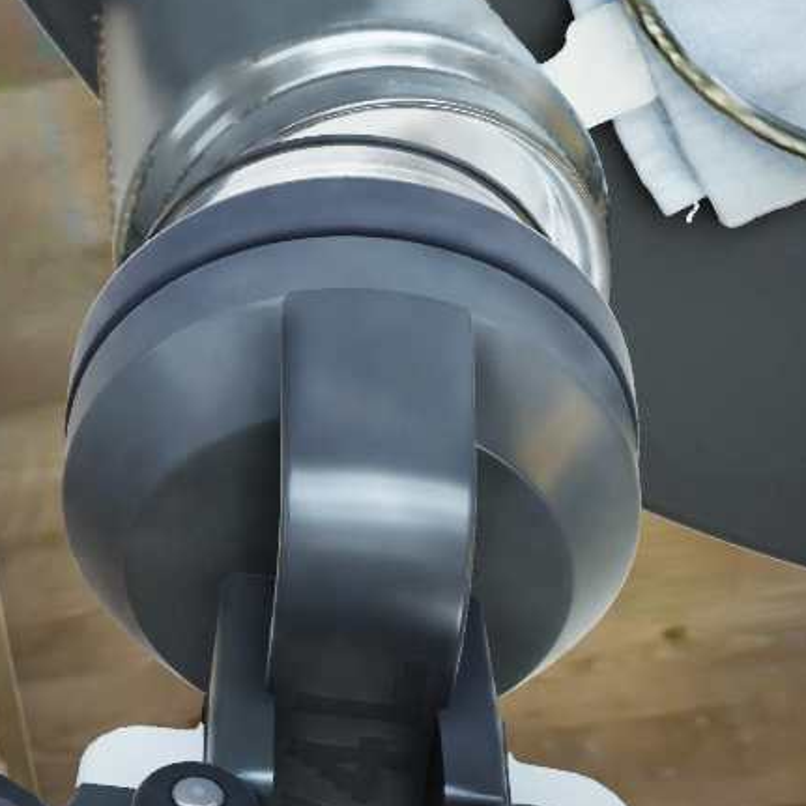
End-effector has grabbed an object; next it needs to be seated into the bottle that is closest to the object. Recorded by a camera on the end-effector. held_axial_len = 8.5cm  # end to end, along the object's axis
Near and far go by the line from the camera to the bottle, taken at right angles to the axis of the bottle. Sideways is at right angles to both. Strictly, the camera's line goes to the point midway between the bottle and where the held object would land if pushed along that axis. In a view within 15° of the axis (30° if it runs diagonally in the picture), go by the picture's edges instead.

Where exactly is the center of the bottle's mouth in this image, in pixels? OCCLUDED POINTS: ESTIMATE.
(384, 309)

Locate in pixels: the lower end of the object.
(345, 317)

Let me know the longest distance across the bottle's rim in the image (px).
435 px

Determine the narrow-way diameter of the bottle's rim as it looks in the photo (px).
369 px

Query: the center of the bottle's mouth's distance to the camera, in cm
26.0 cm

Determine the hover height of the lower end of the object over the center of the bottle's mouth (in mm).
9 mm

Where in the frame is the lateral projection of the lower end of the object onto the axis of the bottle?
(396, 338)

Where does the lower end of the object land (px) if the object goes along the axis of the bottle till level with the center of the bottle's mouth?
(334, 289)

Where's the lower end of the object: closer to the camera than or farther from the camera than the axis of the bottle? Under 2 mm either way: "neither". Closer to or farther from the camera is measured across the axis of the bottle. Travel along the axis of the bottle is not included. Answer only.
closer

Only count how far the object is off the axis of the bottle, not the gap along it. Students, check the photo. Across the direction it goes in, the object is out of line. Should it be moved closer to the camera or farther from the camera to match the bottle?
Farther

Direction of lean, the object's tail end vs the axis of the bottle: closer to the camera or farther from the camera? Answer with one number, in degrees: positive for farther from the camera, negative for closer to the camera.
3

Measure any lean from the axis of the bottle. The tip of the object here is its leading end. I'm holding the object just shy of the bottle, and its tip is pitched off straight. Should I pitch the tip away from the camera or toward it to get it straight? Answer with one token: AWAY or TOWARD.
AWAY

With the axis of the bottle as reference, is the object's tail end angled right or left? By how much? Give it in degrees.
left, 12 degrees
